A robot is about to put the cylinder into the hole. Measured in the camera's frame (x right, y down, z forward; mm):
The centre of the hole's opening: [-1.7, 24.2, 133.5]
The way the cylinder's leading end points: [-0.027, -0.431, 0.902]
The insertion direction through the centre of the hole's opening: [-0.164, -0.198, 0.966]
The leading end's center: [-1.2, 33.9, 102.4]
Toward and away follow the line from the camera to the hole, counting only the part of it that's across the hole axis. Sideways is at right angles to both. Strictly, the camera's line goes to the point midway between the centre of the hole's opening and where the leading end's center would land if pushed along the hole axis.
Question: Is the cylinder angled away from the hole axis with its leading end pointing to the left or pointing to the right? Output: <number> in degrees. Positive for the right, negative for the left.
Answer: +12
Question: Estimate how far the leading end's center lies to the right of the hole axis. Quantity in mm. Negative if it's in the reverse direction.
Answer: -6
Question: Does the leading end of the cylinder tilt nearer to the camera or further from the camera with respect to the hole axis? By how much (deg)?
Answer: 11 degrees nearer
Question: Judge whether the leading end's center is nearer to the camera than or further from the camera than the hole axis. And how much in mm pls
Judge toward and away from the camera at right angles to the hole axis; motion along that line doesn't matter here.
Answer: 2 mm further
